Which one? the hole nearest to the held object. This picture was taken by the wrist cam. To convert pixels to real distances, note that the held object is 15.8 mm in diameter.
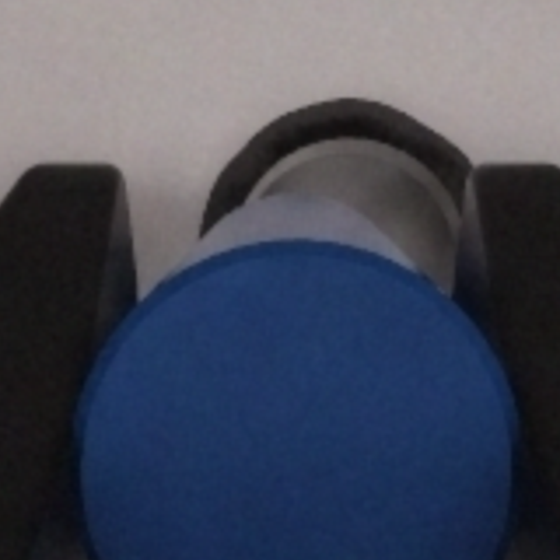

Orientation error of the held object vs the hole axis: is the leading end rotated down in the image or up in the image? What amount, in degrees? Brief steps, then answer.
Leading end at [294, 308]
30 mm back along its center line: [295, 379]
If it were straight, that would be at [293, 277]
The difference has a component of 101.1 px down in the image
At about 21.07 px/mm, that's 101.1 / 21.07 = 4.8 mm
Its tail end leans asin(4.8 / 30) = 9° that way, so its leading end points up in the image
Answer: 9° up
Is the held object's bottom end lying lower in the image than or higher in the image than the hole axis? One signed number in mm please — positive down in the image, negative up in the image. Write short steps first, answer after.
Leading end at [294, 308], hole at [350, 252]
Gap along the axis ≈ 4.1 mm
Pushed straight in, it lands at [294, 311]
Its miss has a component of 58.5 px down in the image
Scale that way ≈ 14.03 px/mm
Offset = 58.5 / 14.03 = 4.2 mm
Answer: 4.2
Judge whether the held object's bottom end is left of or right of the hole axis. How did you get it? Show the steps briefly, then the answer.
Leading end at [294, 308], hole at [350, 252]
Gap along the axis ≈ 4.1 mm
Pushed straight in, it lands at [294, 311]
Its miss has a component of 55.8 px left
Scale that way ≈ 13.95 px/mm
Offset = 55.8 / 13.95 = 4.0 mm
Answer: Left
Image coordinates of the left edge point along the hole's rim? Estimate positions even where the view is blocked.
[232, 252]
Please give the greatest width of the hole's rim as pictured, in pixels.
237
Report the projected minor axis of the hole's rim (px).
232
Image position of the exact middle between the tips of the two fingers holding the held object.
[277, 236]
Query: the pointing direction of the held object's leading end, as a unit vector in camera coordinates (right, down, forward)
[-0.02, 0.03, 1.00]
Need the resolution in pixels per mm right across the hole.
13.9
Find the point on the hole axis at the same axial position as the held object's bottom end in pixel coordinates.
[352, 247]
